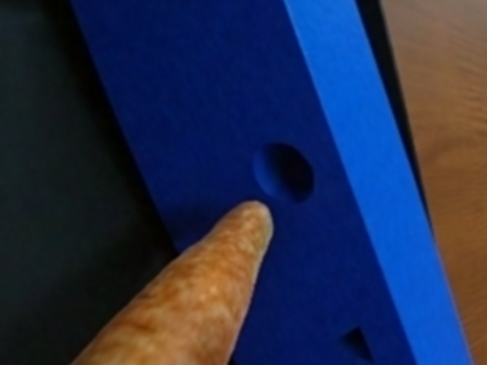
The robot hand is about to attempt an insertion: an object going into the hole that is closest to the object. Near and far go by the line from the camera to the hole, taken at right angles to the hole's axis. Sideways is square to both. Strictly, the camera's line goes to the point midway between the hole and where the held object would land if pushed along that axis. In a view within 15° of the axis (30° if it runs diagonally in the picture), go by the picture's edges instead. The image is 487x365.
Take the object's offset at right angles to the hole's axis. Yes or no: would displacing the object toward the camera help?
Yes
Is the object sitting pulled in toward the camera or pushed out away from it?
Pushed out away from the camera, 6.8 mm.
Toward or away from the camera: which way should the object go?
Toward the camera
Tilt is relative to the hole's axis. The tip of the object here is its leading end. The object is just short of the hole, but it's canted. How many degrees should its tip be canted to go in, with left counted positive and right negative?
-9.1°
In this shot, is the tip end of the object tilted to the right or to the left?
It's tilted to the left.
